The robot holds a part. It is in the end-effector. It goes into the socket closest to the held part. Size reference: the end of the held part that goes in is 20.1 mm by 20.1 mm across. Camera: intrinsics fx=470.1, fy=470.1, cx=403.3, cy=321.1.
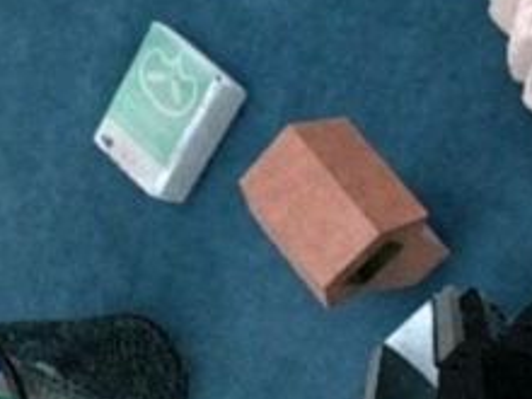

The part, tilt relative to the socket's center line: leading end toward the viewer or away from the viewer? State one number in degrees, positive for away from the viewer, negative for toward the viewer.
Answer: 0
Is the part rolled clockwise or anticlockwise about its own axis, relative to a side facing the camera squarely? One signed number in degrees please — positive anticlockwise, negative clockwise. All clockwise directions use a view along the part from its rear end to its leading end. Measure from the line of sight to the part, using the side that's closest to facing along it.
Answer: 20
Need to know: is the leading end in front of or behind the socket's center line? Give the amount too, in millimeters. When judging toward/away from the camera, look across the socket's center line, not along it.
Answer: Hard to tell from this view: probably between 11.0 mm in front and 2.0 mm behind. I'd look again from closer, or from another side.
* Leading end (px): (415, 312)
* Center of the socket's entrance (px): (375, 264)
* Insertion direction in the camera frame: [-0.63, -0.77, 0.13]
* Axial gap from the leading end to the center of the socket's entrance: 22.4 mm
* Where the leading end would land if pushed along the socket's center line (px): (371, 258)
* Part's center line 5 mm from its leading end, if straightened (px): (425, 324)
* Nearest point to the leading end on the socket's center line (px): (417, 314)
